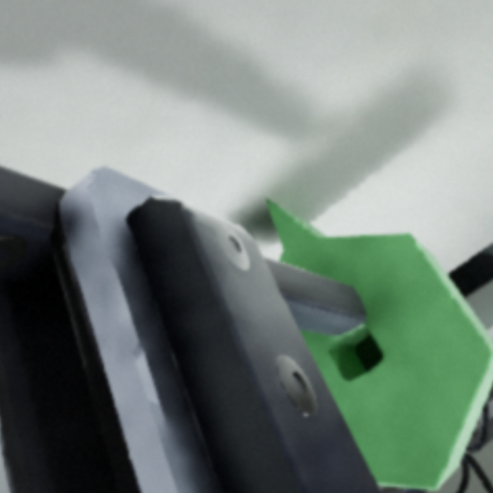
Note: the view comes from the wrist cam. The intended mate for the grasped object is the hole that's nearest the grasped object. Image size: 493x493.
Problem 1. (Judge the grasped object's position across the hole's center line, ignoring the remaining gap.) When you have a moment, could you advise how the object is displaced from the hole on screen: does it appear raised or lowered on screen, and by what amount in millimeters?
Raised, 7 mm
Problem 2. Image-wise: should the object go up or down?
Down
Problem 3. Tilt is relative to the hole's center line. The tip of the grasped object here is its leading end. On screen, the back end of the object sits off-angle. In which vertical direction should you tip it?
Down
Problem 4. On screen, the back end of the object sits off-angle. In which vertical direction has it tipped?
Up
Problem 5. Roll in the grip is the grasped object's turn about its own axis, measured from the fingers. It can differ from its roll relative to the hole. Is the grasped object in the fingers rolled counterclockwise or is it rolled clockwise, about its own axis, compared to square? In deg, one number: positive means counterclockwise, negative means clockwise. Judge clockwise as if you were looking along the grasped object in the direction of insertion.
-7
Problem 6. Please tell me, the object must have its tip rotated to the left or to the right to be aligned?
To the left.
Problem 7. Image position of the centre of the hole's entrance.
(354, 351)
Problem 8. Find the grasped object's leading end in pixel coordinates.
(346, 311)
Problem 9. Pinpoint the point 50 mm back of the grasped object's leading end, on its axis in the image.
(232, 280)
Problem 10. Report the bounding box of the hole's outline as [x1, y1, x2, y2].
[328, 323, 383, 380]
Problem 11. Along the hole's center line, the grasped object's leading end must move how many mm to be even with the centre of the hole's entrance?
Hard to tell when looking along the axis: about 3 to 21 mm. A look from the side would settle it.
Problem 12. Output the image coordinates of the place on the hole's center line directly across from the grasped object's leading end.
(346, 350)
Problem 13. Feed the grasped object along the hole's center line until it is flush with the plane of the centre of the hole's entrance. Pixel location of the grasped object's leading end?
(354, 314)
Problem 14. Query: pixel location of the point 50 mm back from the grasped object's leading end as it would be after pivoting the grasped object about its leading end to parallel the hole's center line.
(268, 291)
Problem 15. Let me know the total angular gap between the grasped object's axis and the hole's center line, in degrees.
7 degrees
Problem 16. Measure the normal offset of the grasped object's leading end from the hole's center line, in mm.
8 mm
